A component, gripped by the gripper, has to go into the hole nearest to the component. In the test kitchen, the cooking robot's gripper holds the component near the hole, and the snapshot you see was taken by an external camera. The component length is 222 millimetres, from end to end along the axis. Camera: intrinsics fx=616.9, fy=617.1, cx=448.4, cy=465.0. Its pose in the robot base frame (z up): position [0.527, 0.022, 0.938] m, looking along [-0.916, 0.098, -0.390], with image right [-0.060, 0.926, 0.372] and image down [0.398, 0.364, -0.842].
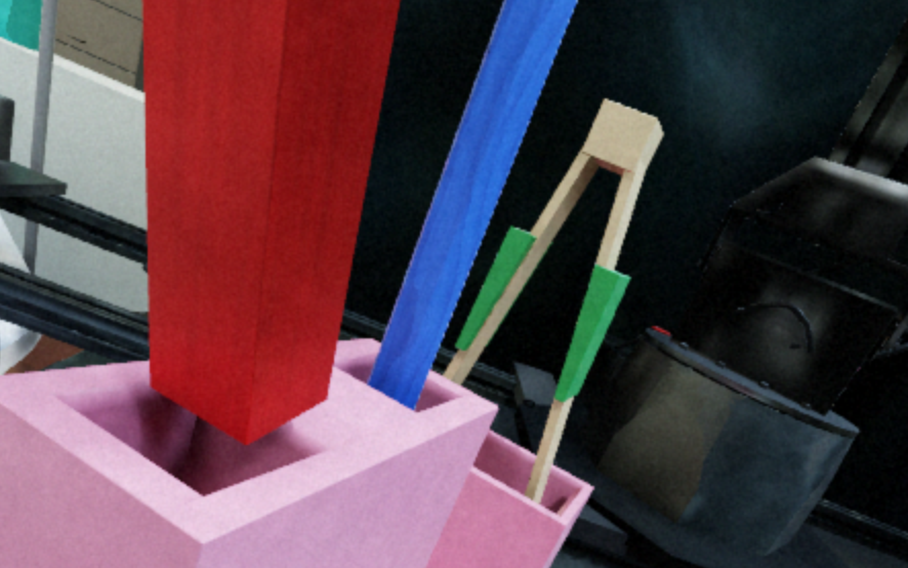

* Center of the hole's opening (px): [204, 424]
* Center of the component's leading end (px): [242, 394]
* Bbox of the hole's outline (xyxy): [58, 375, 325, 493]
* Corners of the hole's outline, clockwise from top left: [58, 395], [205, 375], [325, 448], [203, 493]
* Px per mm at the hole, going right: 8.7
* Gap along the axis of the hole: 4.6 mm
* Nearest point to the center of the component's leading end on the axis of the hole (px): [212, 391]
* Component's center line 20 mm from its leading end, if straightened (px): [286, 235]
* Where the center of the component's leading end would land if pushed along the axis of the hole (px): [234, 426]
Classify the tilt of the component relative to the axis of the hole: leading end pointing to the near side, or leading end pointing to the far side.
Far side
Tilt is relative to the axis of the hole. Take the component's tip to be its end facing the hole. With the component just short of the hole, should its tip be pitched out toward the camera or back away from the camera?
Out toward the camera
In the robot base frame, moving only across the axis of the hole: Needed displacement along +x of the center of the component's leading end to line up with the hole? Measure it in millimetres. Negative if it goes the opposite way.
2.3
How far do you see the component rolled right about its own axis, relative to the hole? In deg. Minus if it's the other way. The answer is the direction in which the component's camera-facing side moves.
1
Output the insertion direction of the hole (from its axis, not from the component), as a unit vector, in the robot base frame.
[0.00, 0.00, -1.00]
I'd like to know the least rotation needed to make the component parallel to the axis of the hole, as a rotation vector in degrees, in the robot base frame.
[-5, -13, 0]
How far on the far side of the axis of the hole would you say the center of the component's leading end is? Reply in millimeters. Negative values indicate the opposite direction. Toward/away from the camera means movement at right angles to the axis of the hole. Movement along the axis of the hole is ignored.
1.4
